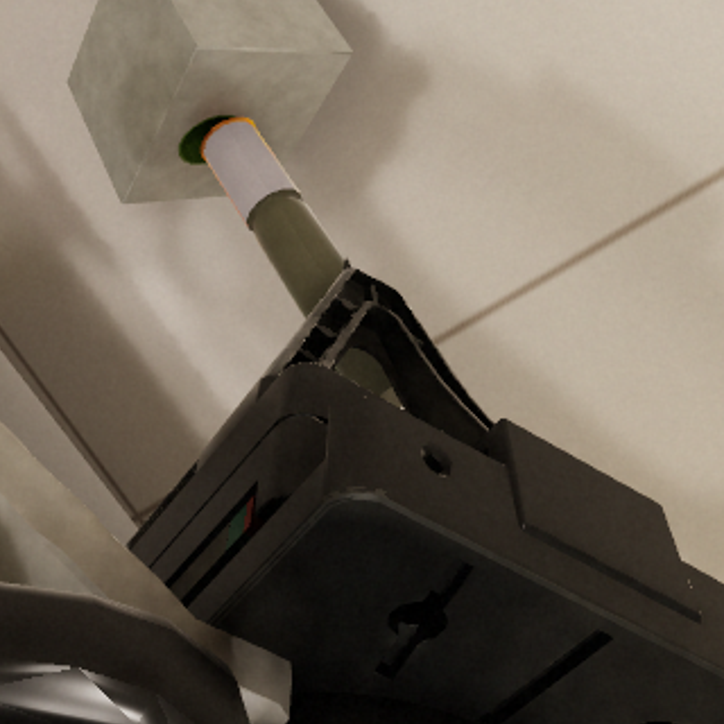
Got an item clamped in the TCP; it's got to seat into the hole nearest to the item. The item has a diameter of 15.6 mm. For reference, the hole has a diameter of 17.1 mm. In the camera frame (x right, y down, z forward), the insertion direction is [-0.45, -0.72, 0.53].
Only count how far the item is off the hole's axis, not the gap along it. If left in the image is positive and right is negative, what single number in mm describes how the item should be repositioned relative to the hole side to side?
+3.7 mm
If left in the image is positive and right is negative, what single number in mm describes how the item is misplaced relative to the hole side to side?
-3.7 mm
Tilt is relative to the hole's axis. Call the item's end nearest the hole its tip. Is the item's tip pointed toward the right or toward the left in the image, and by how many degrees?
Toward the left, 3°
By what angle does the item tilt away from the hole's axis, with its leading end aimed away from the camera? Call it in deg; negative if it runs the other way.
4
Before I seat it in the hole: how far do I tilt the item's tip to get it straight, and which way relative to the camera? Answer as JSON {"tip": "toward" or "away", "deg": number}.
{"tip": "toward", "deg": 4}
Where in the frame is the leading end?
[228, 140]
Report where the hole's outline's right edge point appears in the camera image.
[241, 123]
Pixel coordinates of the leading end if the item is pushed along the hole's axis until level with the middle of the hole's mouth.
[222, 129]
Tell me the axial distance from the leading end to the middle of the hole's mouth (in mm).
3.9
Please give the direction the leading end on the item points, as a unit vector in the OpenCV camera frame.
[-0.48, -0.65, 0.59]
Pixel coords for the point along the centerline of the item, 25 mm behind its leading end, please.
[273, 209]
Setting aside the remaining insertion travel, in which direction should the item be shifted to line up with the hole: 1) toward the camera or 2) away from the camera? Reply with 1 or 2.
2
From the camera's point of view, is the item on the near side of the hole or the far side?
The near side.
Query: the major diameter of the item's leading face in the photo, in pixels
62
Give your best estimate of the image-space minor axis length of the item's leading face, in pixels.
38
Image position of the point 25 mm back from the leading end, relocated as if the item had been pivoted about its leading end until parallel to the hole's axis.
[270, 215]
